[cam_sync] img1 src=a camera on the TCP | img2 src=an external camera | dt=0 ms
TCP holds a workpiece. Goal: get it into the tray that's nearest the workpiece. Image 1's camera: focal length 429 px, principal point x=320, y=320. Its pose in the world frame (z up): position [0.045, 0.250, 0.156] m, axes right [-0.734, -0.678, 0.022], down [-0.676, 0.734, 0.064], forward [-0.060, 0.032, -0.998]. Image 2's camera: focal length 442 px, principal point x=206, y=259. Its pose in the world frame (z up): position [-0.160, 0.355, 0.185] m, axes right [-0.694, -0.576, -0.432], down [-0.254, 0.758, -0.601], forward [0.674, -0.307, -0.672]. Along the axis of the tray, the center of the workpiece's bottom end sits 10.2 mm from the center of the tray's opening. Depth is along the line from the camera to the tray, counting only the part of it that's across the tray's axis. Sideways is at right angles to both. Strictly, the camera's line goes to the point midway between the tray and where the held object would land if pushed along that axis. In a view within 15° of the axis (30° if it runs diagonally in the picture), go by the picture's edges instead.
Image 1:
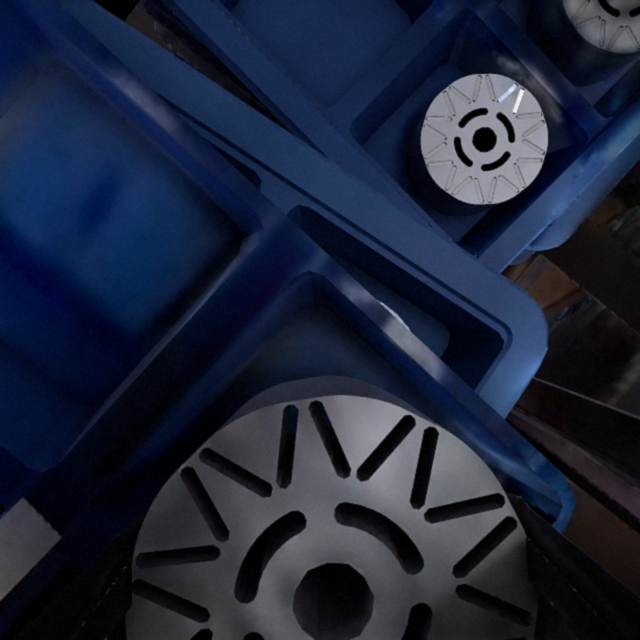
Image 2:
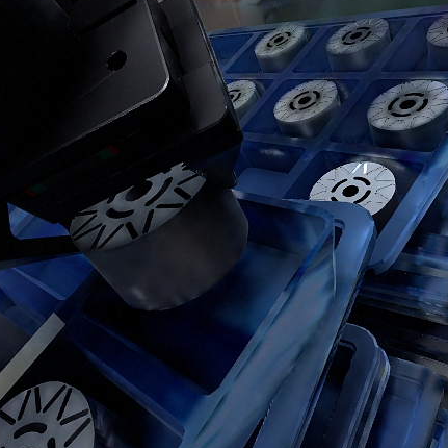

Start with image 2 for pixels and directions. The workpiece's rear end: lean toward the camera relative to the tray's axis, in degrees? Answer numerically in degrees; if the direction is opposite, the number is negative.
-6

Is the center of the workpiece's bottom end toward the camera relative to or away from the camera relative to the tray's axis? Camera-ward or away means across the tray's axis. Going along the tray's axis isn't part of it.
away

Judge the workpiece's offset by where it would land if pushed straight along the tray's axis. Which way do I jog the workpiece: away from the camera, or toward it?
toward

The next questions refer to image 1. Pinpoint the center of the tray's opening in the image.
x=328, y=508

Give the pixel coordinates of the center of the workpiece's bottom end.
x=326, y=511

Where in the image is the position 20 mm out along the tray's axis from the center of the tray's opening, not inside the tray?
x=331, y=548

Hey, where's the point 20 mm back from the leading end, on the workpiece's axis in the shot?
x=329, y=547

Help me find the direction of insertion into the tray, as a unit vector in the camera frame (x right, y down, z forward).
[-0.02, -0.06, 1.00]

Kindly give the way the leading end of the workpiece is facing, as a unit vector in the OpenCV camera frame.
[-0.02, 0.04, 1.00]

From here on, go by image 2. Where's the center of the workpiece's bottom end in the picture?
x=180, y=251

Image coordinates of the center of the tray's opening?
x=192, y=269

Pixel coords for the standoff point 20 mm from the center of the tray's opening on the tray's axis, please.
x=173, y=245

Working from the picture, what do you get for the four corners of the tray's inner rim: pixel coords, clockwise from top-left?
x=181, y=185, x=332, y=218, x=209, y=402, x=75, y=311

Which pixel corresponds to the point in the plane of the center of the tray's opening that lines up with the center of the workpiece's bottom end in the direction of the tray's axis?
x=190, y=263

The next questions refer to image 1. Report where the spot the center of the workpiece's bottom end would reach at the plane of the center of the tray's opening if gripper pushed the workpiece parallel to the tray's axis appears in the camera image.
x=325, y=494
